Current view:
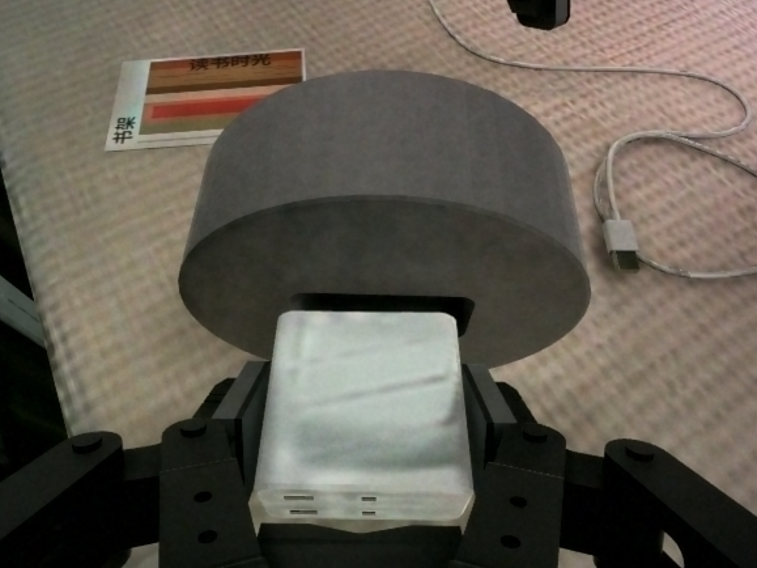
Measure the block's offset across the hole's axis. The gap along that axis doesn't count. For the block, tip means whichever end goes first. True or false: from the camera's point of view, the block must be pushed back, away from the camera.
True
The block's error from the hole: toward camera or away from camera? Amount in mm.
Toward camera, 7.5 mm.
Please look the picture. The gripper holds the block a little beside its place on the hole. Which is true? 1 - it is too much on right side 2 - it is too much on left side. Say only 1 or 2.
2
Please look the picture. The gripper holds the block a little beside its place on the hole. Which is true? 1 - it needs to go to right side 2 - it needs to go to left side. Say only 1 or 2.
1
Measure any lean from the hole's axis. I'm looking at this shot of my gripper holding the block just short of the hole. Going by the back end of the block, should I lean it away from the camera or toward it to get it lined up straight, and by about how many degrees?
Away from the camera, 8.8°
